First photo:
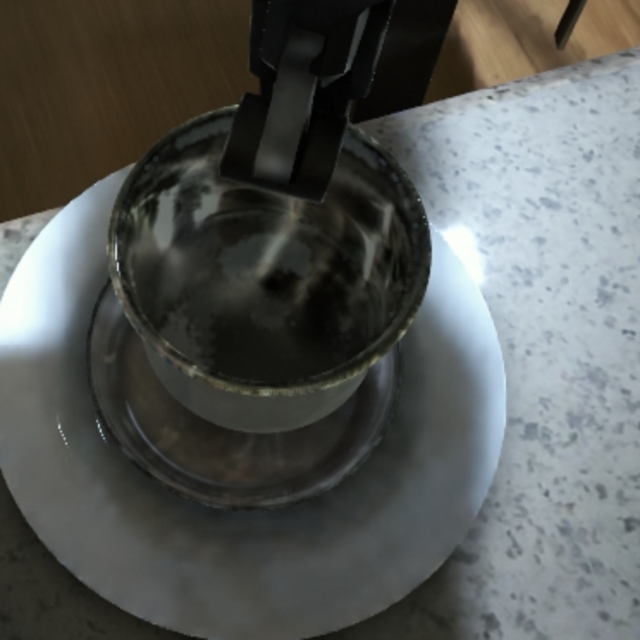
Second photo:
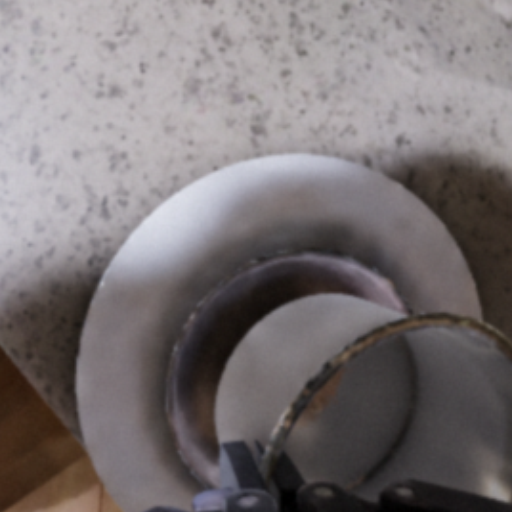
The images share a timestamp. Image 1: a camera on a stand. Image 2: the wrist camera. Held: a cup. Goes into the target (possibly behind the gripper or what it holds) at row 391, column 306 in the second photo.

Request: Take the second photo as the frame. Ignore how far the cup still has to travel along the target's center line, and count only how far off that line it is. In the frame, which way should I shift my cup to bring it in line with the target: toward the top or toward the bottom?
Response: bottom
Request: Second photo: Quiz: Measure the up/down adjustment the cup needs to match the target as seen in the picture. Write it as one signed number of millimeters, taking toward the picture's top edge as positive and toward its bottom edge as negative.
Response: -4.4 mm
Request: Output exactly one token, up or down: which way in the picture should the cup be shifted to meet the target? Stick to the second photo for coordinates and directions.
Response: down
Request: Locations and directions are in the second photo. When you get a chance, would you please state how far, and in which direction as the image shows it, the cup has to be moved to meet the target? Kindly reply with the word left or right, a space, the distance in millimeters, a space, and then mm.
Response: right 4.7 mm
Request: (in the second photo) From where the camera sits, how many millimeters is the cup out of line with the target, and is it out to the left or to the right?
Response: 4.7 mm, to the left
